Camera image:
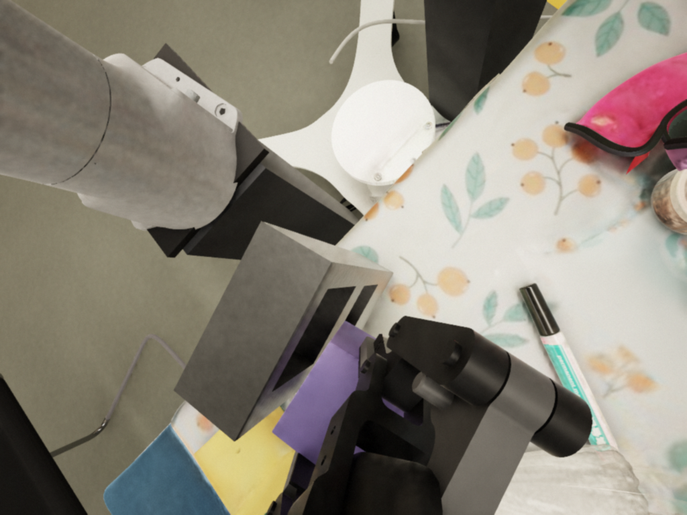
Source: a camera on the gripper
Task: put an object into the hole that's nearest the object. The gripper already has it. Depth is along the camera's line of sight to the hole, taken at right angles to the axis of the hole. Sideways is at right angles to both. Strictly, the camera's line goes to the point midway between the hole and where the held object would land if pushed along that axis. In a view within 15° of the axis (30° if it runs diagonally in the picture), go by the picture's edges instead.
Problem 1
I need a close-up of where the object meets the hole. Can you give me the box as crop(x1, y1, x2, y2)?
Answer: crop(120, 225, 410, 515)
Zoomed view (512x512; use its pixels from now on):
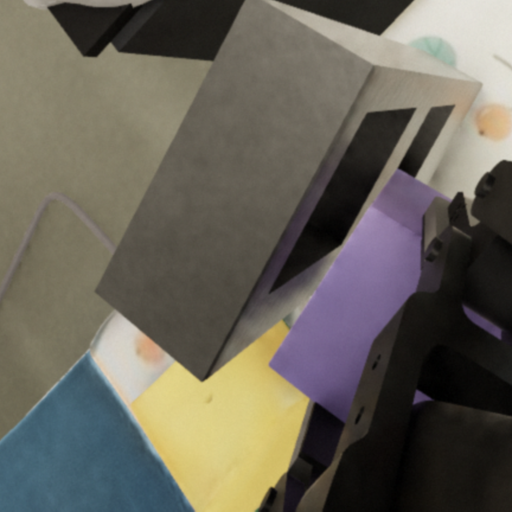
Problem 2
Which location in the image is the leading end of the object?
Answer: (340,253)
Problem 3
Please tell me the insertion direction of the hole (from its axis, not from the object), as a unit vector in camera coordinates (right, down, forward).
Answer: [-0.84, -0.48, 0.27]
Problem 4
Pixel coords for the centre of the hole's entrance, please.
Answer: (352,189)
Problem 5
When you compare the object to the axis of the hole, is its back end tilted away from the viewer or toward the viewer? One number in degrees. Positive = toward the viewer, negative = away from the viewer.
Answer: -9
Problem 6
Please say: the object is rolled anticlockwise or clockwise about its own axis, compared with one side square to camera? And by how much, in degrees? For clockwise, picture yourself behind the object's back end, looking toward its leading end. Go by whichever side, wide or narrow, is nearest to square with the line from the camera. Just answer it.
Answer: Anticlockwise, 23°
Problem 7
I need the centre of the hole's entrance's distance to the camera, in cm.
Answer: 17.7 cm
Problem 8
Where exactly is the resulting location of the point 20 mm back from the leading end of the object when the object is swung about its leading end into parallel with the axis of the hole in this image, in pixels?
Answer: (398,293)
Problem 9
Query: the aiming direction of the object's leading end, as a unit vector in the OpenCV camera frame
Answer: [-0.83, -0.54, 0.12]
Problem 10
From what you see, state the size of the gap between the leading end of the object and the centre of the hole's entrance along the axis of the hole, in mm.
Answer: 7 mm
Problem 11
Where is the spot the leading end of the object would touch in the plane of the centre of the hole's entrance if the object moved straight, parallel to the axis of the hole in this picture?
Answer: (322,240)
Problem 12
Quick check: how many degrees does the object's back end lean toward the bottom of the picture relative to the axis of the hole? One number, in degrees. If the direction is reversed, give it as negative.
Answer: +1
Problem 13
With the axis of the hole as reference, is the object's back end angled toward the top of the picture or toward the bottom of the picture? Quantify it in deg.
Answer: Down, 1°
